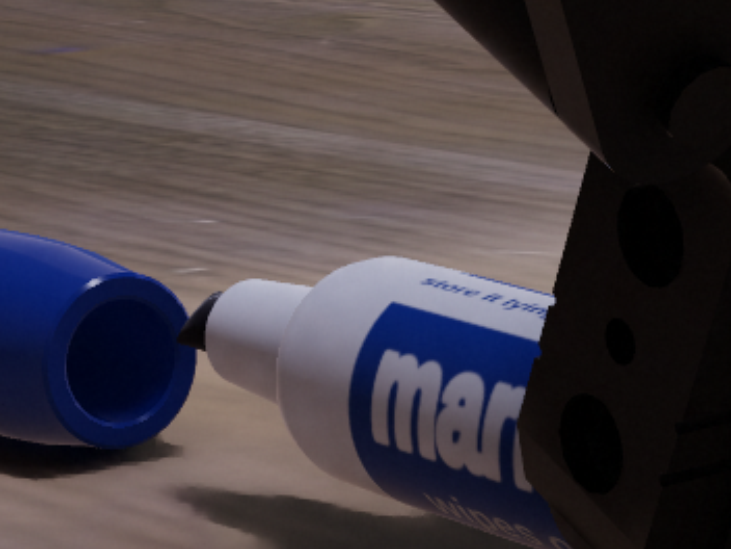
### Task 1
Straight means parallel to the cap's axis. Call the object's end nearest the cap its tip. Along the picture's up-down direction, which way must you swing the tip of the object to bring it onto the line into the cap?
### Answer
Downward

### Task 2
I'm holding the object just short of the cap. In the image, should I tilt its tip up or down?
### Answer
Down

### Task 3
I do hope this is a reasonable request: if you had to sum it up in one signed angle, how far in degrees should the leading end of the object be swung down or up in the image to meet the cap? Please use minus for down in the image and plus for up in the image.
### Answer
-2°

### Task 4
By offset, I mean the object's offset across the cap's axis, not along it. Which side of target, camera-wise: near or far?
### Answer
Near.

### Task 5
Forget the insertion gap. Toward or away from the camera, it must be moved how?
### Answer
Away from the camera

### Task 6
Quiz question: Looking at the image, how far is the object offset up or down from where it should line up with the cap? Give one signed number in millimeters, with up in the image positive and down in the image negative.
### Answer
+4 mm

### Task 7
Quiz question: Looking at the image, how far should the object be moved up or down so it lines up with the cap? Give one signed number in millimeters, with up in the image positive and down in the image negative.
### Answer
-4 mm

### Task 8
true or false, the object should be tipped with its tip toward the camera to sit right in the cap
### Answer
false

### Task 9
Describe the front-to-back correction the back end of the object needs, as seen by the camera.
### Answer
Leaning toward the camera

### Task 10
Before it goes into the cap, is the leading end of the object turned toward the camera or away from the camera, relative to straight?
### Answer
toward
